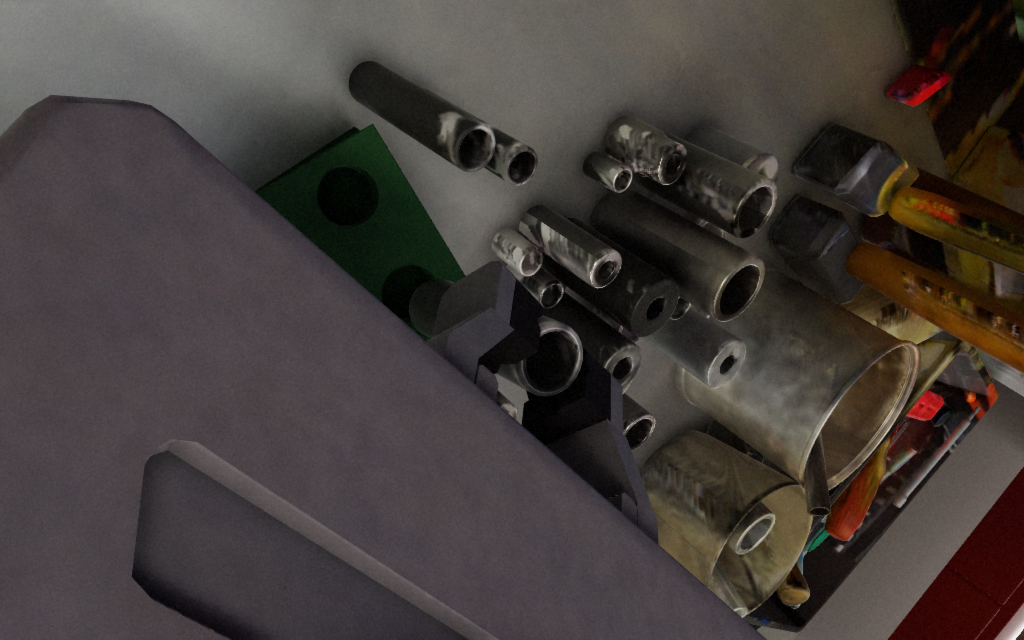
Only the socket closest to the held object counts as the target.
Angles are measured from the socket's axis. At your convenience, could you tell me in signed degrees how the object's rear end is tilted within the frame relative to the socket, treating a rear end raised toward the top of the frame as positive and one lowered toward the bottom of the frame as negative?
-4.7°
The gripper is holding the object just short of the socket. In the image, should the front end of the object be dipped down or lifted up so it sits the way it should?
down
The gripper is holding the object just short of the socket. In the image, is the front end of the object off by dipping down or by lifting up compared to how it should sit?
up
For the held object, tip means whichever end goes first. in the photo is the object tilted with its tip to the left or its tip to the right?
left
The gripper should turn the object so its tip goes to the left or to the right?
So the tip goes to the right.
